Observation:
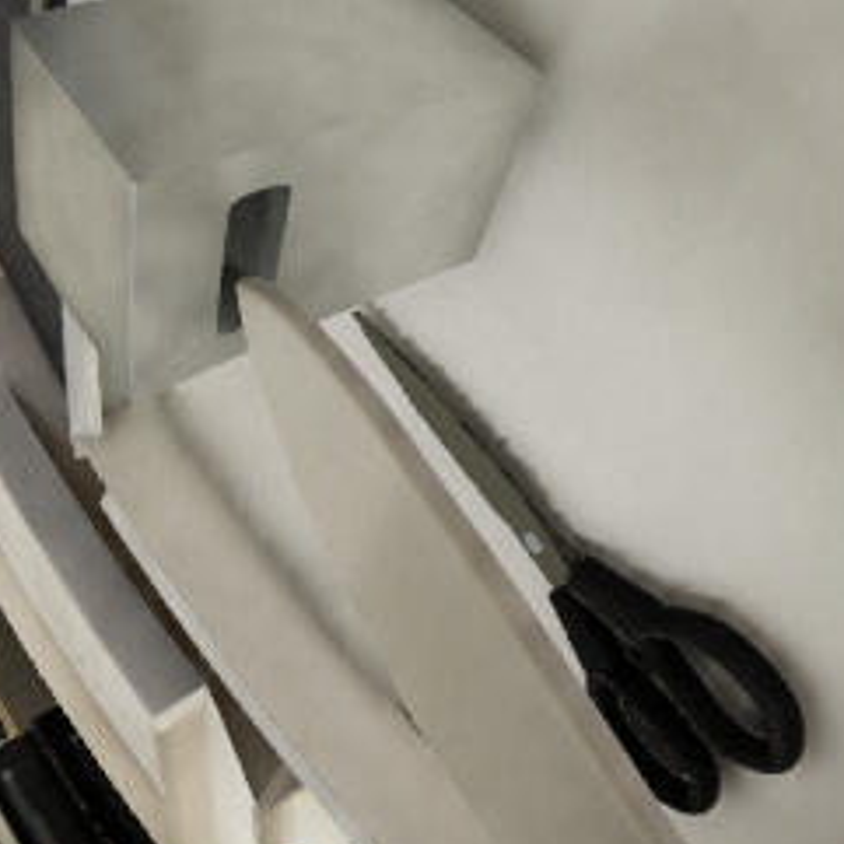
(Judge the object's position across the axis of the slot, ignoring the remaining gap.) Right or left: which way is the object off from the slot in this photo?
It's off to the left.
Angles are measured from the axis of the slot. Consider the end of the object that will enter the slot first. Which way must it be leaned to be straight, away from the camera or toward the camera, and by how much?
Toward the camera, 2°
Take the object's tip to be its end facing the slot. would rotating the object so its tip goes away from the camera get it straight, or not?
no
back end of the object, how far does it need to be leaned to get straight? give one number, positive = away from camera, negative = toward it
+2°
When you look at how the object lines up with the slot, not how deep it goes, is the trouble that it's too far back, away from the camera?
No
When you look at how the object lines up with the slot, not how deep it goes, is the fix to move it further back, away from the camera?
Yes
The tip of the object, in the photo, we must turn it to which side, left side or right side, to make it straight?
left
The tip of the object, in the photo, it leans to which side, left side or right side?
right
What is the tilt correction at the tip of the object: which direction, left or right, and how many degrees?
Left, 10°
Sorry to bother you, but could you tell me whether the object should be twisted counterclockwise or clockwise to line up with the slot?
Counterclockwise
